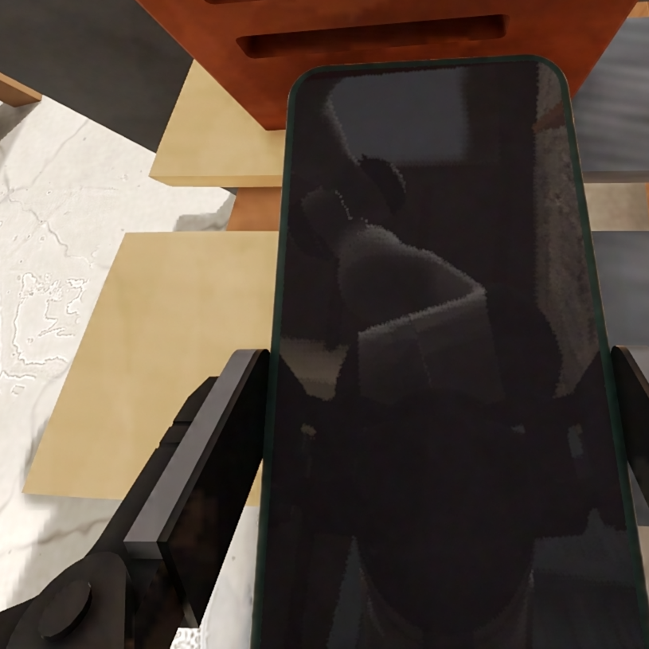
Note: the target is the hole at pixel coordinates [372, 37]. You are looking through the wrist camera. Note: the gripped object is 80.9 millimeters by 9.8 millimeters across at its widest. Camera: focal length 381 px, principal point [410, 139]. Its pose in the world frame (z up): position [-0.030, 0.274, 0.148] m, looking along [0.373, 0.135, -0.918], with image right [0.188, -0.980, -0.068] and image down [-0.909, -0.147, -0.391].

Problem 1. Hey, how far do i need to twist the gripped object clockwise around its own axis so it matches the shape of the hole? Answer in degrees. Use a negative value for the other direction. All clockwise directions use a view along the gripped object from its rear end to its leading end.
0
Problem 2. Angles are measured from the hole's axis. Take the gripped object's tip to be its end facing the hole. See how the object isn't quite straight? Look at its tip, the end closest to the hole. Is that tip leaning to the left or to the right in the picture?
Right
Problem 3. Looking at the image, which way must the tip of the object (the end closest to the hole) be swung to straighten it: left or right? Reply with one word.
left
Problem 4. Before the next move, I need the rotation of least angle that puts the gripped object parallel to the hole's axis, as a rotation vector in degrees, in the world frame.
[-2, 6, 2]
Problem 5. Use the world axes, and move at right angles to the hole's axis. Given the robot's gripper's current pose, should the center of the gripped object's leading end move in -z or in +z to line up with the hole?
+z
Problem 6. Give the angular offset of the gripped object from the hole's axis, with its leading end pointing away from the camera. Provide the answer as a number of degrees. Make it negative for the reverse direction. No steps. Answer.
-7
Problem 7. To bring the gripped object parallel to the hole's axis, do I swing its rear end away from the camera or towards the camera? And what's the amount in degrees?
Towards, 7 degrees
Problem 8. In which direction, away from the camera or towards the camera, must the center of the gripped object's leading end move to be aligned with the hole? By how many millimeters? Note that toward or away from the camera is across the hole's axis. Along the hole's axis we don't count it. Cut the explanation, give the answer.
Towards, 3 mm
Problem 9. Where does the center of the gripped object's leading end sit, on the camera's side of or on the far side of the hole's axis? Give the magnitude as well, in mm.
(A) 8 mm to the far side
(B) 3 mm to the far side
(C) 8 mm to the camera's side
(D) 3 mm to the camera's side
B
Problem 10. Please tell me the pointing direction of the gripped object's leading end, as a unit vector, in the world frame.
[0.97, 0.20, 0.11]
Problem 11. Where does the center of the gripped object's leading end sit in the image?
[424, 64]
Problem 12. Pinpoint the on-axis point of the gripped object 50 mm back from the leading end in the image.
[431, 233]
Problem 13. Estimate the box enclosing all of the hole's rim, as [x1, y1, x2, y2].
[232, 13, 511, 59]
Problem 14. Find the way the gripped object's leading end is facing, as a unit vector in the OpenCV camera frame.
[-0.03, -0.96, 0.29]
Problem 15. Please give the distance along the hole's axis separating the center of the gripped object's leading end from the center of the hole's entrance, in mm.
9 mm
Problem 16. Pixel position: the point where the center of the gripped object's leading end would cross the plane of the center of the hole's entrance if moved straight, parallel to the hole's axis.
[422, 40]
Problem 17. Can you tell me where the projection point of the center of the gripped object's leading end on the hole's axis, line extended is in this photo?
[373, 61]
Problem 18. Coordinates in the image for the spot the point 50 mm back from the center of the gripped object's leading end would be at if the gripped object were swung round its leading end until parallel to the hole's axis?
[438, 231]
